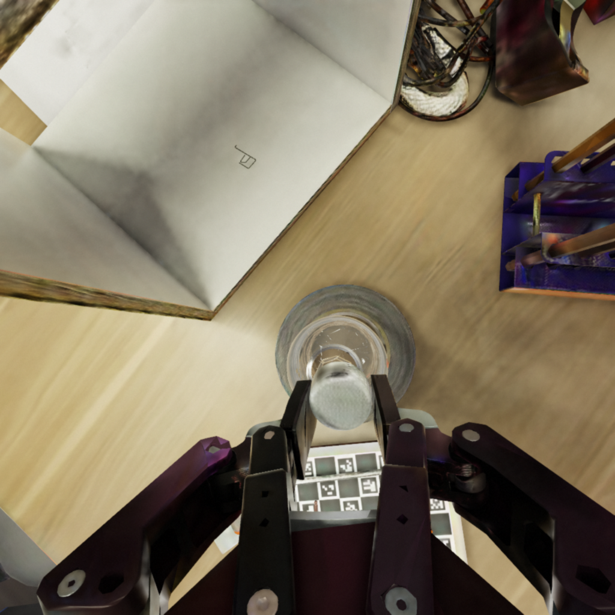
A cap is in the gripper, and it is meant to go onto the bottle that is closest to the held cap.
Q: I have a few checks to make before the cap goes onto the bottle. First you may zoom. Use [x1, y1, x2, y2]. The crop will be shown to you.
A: [290, 320, 400, 430]
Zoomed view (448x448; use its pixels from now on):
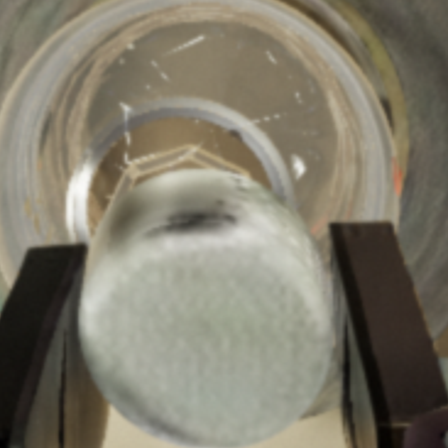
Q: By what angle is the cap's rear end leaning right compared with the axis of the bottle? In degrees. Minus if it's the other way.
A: -1
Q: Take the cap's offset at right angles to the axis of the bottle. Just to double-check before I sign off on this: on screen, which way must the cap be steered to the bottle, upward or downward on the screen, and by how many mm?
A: Upward, 2 mm
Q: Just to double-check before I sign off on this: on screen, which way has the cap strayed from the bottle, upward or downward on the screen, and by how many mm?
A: Downward, 2 mm
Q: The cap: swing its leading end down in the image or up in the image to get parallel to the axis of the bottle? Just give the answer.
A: down
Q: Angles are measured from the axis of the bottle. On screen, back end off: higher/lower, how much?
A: Lower, 20°
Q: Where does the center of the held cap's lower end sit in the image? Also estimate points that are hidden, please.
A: [205, 282]
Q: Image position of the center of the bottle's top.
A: [185, 234]
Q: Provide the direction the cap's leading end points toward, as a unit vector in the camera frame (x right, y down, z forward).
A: [0.12, -0.27, 0.96]
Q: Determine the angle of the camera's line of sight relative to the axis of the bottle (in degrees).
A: 6 degrees
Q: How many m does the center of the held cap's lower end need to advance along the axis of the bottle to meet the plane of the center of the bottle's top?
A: Unclear from nearly end-on: roughly 0.012 to 0.032 m. A look from the side would settle it.
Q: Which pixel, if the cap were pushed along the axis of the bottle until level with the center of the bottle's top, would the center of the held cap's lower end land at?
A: [208, 255]
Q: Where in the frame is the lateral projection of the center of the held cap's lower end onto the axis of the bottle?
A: [178, 259]
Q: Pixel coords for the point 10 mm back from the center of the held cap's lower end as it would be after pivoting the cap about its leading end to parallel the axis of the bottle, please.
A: [204, 296]
